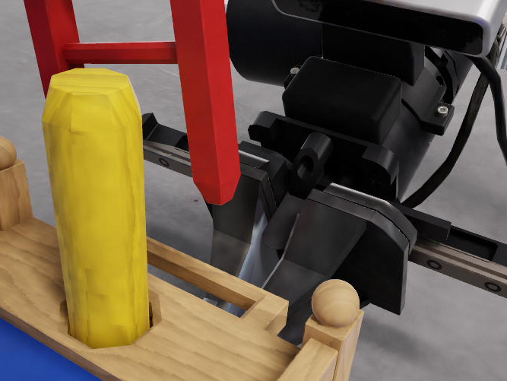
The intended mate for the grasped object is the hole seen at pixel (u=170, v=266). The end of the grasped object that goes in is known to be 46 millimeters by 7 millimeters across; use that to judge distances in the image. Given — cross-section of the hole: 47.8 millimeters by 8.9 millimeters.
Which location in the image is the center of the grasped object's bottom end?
(147, 190)

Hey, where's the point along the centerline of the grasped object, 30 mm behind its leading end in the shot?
(123, 47)

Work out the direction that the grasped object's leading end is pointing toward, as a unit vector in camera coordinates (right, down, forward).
[0.07, 0.92, 0.38]

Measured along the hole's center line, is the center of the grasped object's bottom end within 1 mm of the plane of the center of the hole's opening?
No

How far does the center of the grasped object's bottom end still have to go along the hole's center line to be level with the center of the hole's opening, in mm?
26.3 mm

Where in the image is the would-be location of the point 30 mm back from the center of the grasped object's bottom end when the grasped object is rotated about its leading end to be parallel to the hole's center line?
(142, 52)

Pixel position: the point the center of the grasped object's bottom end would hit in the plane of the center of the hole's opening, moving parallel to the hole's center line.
(150, 284)

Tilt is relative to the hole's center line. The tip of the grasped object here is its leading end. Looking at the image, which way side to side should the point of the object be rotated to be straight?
Left

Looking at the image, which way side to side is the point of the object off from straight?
Right

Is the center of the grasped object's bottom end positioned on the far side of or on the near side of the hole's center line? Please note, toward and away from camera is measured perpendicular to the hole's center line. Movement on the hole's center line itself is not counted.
Near side

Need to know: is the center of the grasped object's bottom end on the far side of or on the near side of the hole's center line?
Near side

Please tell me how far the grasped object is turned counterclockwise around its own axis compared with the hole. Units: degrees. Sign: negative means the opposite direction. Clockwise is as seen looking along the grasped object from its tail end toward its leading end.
0

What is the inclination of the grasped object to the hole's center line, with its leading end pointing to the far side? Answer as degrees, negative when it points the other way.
-11

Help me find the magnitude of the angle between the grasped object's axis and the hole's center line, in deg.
13°
